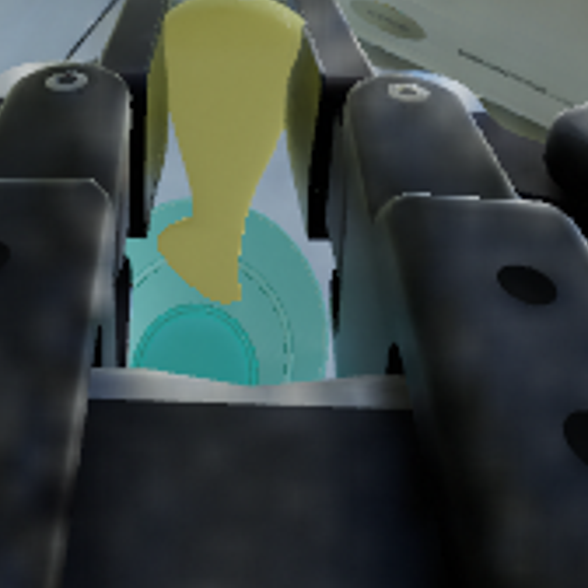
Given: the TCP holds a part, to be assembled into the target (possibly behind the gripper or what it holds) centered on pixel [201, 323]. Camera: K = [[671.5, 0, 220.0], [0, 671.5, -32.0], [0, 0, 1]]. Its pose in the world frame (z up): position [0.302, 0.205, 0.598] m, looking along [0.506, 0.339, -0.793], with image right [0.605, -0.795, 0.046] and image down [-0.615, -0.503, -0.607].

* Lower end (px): [223, 302]
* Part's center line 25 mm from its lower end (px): [225, 284]
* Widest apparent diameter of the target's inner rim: 278 px
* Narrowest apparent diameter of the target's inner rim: 246 px
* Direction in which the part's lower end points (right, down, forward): [-0.03, 0.61, 0.79]
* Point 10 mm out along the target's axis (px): [202, 318]
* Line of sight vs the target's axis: 9.6°
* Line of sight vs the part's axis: 11.5°
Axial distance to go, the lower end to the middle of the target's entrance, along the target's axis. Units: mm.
Unclear when looking along the axis: probably 0 to 11 mm. A side view would help.
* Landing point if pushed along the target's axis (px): [222, 305]
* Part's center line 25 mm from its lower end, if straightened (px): [227, 284]
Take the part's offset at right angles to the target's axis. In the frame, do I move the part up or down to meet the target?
down
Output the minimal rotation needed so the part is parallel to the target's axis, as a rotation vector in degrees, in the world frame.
[1, 0, 0]
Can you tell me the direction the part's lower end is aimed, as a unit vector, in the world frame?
[0.01, -0.02, -1.00]
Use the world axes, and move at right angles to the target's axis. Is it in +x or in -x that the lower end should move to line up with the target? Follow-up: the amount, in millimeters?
8.7 mm -x
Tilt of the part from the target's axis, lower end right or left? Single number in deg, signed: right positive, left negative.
+1.0
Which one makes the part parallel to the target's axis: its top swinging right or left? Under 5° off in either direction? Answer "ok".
ok
